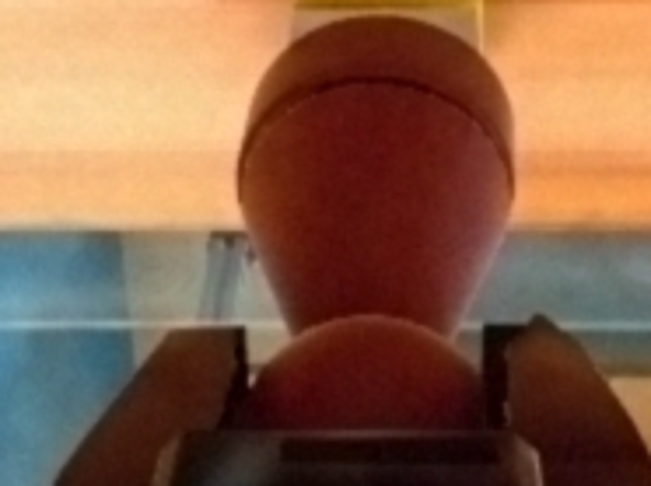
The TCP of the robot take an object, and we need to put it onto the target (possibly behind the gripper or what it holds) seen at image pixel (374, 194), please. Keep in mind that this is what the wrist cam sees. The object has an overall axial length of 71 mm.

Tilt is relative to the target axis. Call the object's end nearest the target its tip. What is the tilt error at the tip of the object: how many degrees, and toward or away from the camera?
2° away from the camera

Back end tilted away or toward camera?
toward

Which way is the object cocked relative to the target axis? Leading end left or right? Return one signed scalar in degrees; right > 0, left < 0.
-1
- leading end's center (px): (375, 200)
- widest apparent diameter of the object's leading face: 267 px
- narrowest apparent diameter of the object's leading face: 226 px
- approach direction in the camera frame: [0.03, -0.61, 0.79]
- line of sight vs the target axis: 34°
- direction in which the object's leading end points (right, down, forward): [0.02, -0.59, 0.81]
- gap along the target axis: 1.3 mm
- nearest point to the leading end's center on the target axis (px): (374, 199)
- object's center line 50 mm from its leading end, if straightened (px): (362, 435)
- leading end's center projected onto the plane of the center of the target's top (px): (375, 195)
